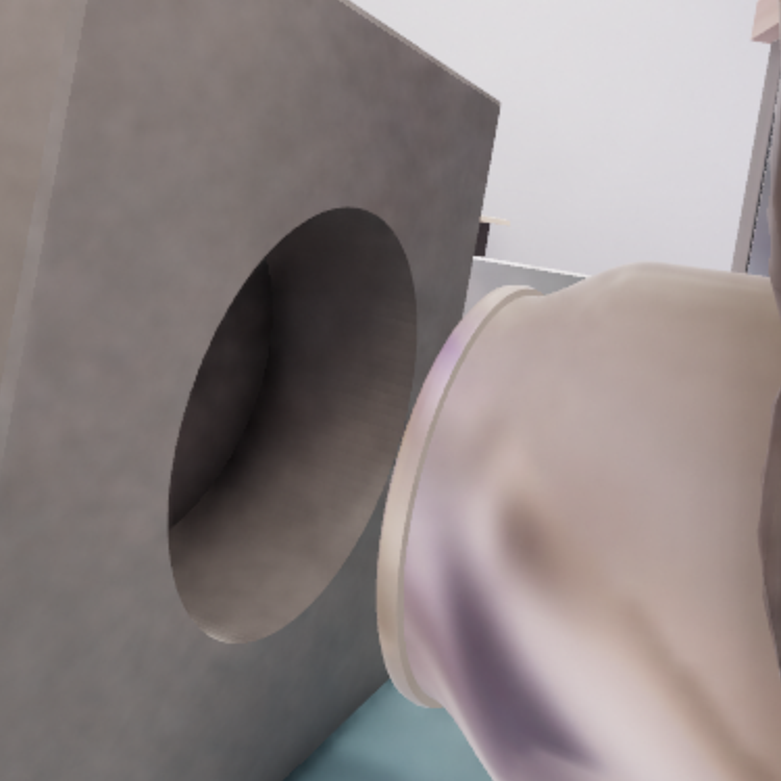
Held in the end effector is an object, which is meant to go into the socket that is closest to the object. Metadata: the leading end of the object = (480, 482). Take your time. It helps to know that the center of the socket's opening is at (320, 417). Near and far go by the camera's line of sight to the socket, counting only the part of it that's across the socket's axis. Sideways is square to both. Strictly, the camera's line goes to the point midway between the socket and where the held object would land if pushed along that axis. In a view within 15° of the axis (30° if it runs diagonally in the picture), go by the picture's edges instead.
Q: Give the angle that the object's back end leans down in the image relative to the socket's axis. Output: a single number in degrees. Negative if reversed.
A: -1
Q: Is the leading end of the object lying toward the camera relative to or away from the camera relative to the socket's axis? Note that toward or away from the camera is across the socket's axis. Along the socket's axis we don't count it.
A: toward
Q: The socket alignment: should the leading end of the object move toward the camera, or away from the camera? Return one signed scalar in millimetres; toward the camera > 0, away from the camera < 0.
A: -6
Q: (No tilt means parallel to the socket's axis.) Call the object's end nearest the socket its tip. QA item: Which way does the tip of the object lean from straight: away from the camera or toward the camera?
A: The tip leans 4° away from the camera.
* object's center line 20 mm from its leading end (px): (625, 523)
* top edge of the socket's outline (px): (384, 221)
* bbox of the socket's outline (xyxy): [167, 208, 416, 642]
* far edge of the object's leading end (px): (537, 497)
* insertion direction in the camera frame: [-0.91, -0.16, 0.38]
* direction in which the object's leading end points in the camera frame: [-0.89, -0.12, 0.44]
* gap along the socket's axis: 30 mm
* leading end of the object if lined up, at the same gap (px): (496, 469)
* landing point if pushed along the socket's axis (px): (297, 427)
